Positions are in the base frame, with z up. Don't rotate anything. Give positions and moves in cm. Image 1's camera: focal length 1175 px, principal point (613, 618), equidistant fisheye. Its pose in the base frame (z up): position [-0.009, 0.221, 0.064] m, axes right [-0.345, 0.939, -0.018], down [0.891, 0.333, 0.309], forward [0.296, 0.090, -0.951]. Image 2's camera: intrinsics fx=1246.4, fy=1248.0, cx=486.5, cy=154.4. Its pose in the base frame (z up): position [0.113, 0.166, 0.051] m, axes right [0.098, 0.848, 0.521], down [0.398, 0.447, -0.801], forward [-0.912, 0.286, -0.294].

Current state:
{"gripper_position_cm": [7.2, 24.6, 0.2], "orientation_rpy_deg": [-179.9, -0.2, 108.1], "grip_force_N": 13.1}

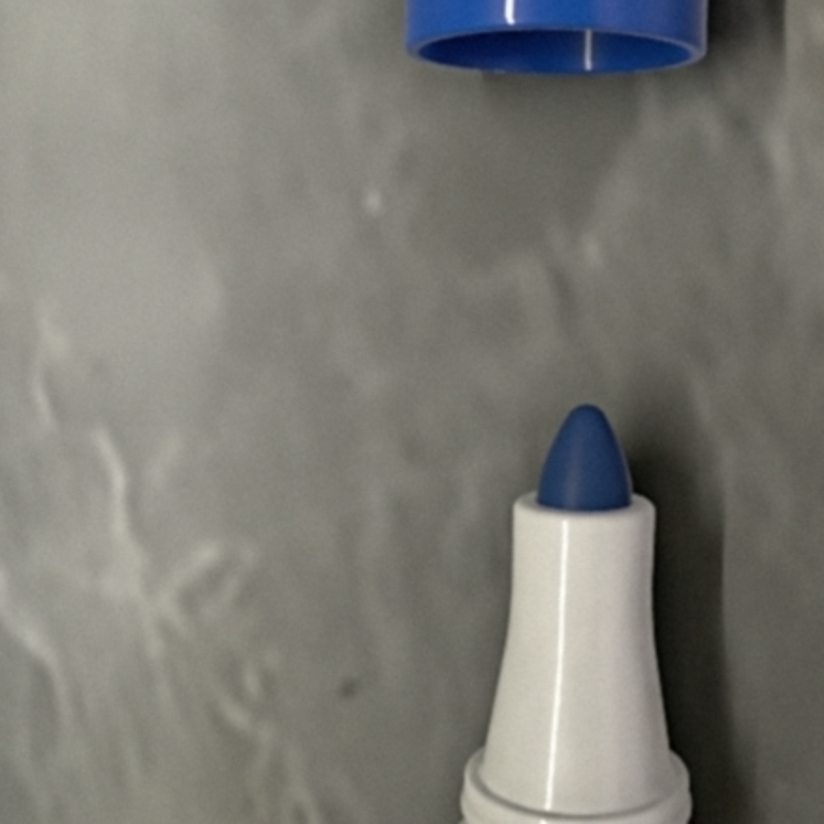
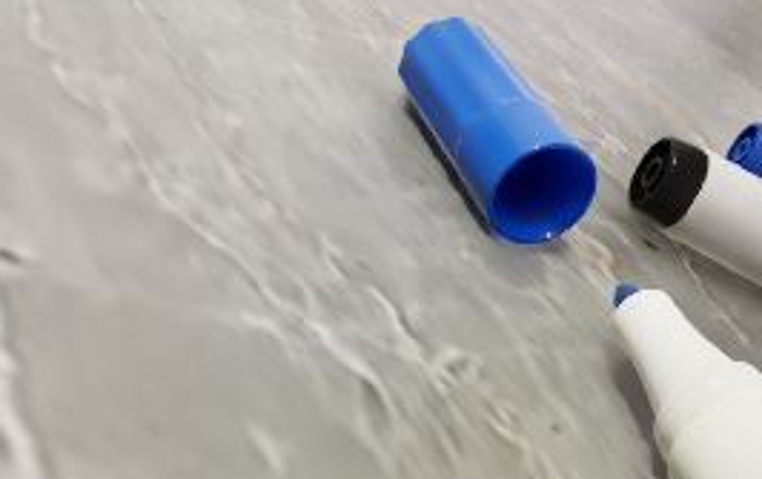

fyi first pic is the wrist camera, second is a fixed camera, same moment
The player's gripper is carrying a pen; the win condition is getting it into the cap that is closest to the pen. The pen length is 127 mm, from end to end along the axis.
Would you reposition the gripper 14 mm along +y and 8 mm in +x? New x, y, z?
[8.0, 26.0, 0.2]
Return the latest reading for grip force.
13.1 N
